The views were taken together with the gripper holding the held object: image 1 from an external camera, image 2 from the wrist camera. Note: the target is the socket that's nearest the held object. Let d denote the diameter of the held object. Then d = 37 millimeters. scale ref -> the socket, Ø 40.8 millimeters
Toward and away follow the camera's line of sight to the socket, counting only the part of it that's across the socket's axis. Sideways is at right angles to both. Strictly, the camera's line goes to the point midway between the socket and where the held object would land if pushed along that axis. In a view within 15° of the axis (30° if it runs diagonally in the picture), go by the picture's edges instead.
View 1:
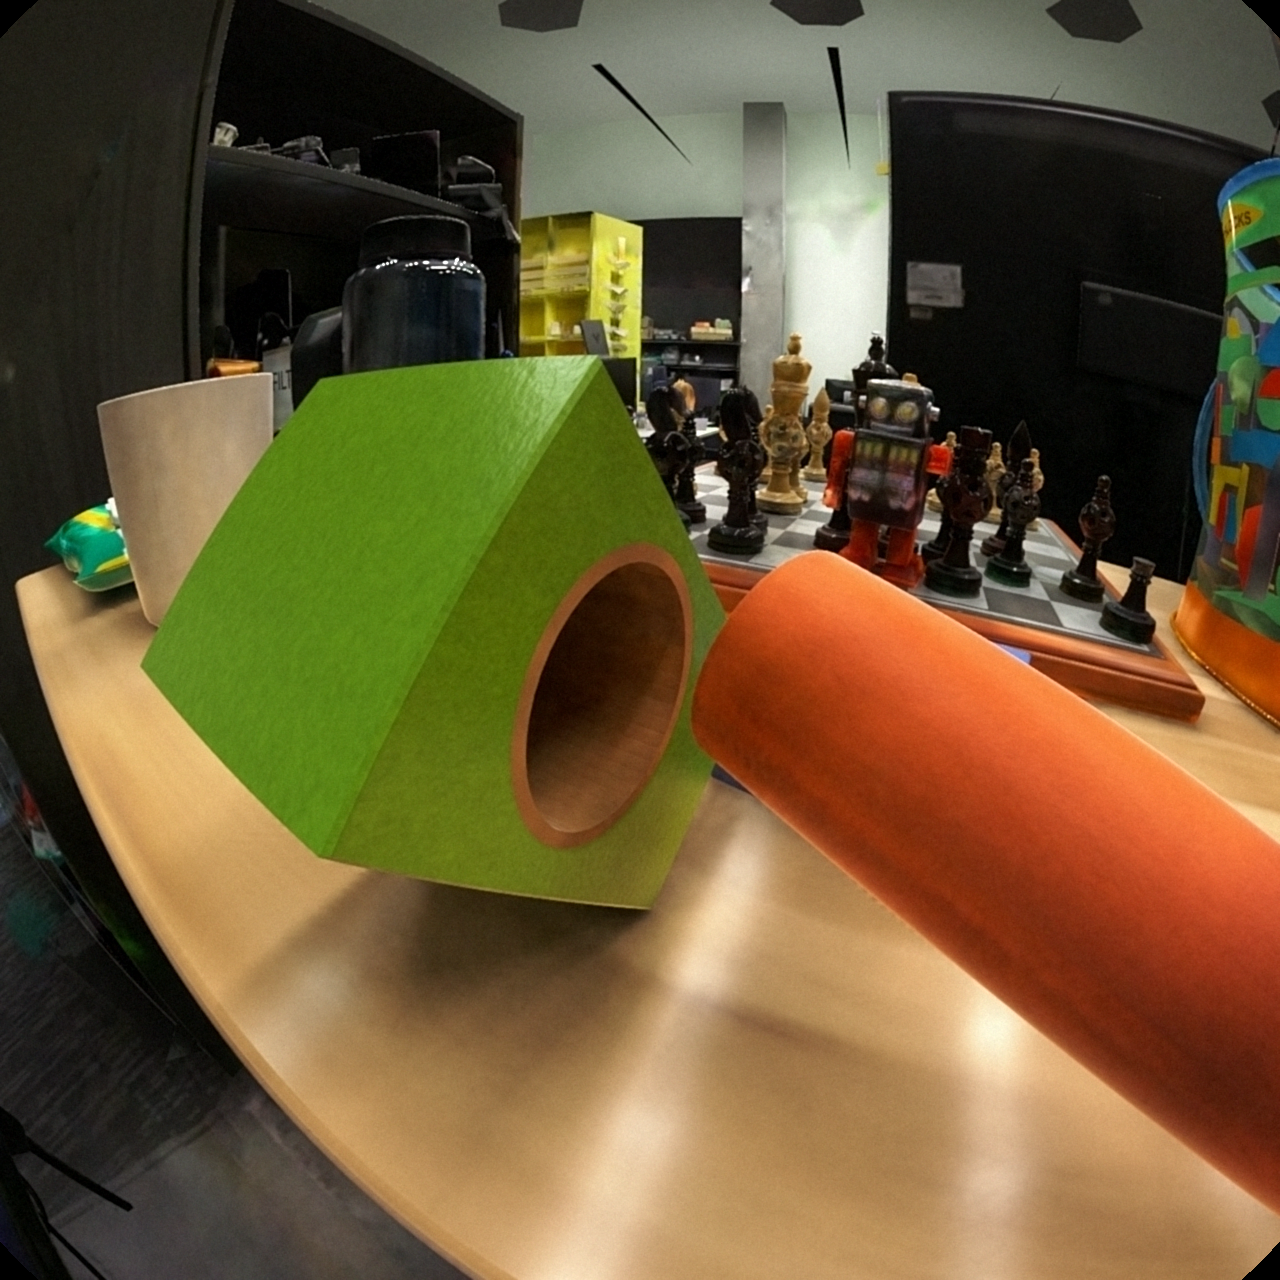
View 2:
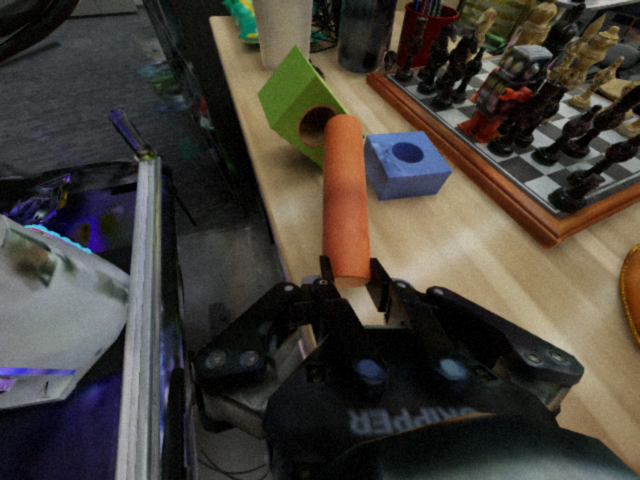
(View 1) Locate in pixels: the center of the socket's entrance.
[619, 701]
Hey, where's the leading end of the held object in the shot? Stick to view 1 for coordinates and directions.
[776, 657]
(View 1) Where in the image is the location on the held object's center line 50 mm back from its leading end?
[1048, 852]
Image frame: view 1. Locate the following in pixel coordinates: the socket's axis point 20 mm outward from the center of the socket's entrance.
[747, 745]
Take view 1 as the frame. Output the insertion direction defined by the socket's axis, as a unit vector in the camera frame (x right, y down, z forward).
[-0.85, -0.24, 0.46]
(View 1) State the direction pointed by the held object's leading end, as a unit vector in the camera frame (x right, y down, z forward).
[-0.61, -0.49, 0.62]
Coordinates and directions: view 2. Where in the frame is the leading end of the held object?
[342, 130]
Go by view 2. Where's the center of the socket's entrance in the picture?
[318, 127]
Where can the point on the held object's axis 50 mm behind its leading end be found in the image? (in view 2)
[343, 171]
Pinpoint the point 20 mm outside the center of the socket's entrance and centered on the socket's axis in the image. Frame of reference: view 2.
[325, 139]
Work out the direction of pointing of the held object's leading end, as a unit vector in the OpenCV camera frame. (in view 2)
[0.02, -0.92, 0.39]
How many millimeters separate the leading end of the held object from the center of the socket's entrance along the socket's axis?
16.5 mm
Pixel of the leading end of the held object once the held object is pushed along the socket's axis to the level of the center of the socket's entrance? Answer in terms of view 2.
[336, 121]
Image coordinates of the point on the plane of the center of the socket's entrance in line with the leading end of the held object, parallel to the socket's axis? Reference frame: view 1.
[683, 632]
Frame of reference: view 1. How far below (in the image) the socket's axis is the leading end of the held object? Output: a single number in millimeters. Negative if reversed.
-13.1
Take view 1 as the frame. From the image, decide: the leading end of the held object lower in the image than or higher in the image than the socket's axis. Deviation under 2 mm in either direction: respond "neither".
Higher
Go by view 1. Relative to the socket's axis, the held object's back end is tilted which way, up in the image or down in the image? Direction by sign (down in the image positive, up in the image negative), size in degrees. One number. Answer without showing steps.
18
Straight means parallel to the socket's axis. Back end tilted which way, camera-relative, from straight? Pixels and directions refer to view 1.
Toward the camera.
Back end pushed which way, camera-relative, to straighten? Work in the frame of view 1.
Away from the camera.
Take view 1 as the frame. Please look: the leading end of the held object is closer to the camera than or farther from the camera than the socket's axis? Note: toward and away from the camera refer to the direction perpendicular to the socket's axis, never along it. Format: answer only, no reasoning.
Farther
